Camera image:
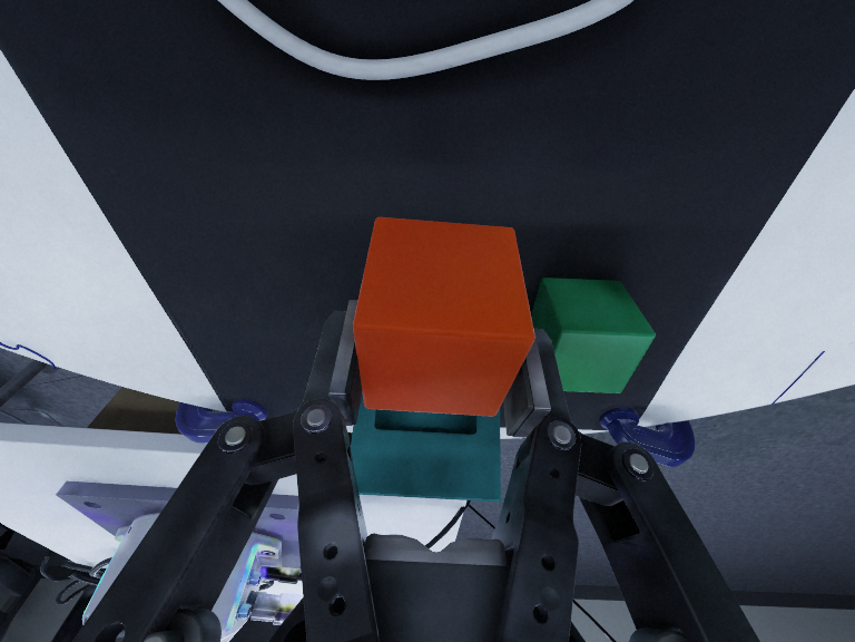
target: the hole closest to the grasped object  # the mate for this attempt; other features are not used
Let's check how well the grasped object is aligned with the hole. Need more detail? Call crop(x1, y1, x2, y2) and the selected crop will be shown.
crop(260, 170, 570, 480)
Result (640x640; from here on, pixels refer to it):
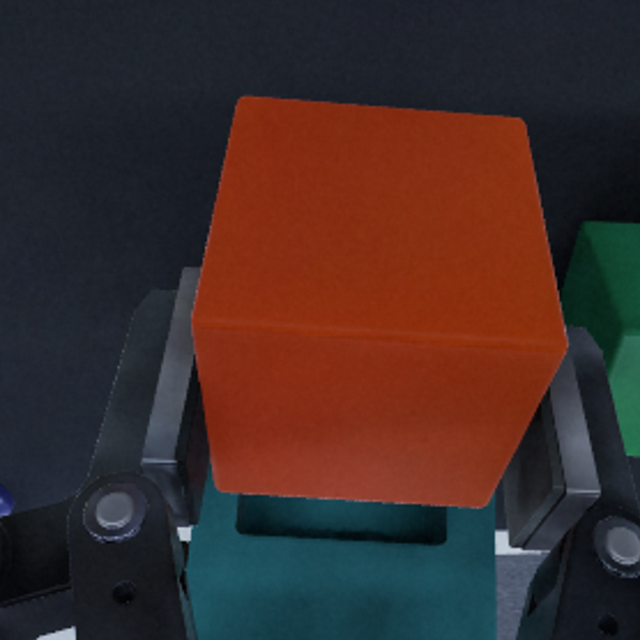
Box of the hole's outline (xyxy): [234, 328, 449, 546]
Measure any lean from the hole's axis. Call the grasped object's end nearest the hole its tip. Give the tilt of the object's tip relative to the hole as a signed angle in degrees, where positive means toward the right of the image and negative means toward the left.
-2°
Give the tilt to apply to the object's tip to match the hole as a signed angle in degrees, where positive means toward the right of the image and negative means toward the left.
+2°
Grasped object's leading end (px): [355, 387]
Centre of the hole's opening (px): [346, 433]
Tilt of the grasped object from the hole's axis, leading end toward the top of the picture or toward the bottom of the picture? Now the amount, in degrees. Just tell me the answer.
21 degrees down
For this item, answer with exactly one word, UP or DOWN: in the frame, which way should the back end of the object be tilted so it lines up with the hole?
DOWN
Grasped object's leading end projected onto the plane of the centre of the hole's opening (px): [348, 420]
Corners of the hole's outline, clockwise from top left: [254, 328], [449, 340], [447, 546], [234, 534]
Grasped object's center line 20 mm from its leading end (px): [364, 326]
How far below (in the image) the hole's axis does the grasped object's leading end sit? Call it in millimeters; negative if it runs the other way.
-3.1
